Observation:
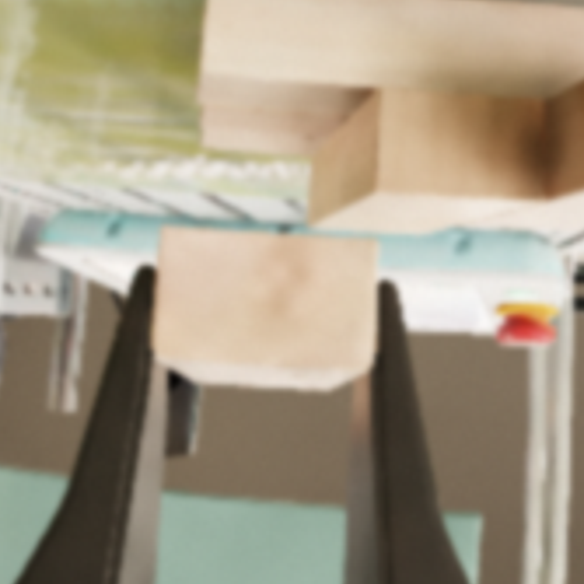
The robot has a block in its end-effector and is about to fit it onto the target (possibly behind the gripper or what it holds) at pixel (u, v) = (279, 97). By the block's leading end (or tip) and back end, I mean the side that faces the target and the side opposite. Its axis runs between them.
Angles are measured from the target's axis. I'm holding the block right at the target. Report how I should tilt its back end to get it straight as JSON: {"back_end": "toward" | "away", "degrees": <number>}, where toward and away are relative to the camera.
{"back_end": "away", "degrees": 7}
